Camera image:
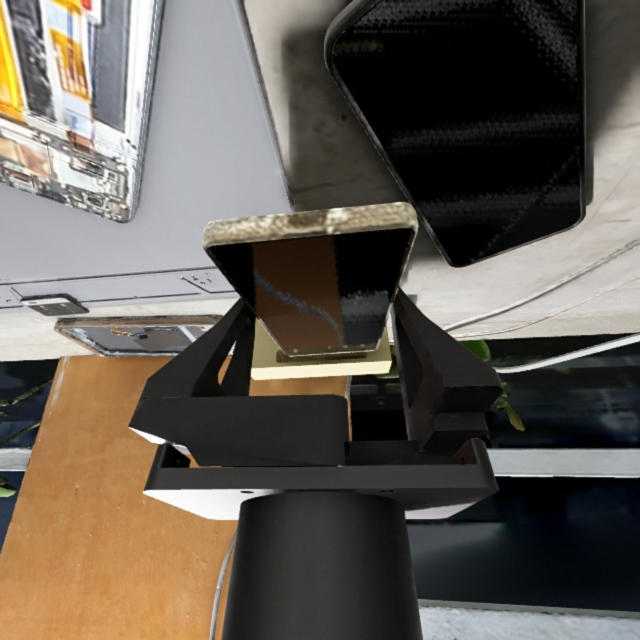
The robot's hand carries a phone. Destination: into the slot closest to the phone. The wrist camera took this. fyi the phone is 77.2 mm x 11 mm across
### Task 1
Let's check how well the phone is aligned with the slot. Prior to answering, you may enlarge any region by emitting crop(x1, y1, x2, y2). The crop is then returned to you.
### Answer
crop(230, 60, 570, 400)
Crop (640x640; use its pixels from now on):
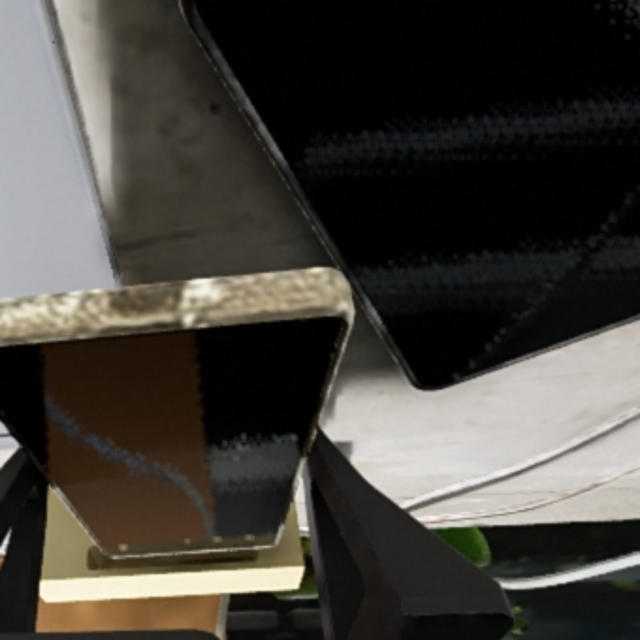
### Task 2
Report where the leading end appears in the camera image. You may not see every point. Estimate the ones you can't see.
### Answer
(190, 542)
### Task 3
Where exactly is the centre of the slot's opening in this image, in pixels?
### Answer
(171, 553)
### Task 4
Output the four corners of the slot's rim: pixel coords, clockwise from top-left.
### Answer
(87, 545), (256, 535), (259, 561), (86, 570)
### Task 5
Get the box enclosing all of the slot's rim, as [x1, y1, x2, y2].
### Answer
[86, 535, 259, 570]
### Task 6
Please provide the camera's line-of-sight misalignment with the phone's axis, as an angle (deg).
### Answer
15
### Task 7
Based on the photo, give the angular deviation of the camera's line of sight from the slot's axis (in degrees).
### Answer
23
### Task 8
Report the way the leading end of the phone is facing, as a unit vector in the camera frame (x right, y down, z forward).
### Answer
[0.08, 0.34, 0.94]
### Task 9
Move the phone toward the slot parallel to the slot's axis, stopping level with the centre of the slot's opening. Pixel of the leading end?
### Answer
(191, 549)
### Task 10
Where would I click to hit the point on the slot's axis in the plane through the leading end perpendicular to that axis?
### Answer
(170, 546)
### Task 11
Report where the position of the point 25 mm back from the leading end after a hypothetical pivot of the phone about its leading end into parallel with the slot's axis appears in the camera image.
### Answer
(187, 518)
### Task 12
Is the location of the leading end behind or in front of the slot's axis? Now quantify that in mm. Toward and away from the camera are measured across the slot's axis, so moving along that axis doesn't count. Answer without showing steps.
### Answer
0.0 mm
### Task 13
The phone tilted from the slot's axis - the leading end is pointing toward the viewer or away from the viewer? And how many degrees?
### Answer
8° away
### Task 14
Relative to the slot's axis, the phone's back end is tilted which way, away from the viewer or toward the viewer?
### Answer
toward
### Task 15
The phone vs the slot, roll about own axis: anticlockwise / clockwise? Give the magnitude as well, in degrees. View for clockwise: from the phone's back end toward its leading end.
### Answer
1° anticlockwise
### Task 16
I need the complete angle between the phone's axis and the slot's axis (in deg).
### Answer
8
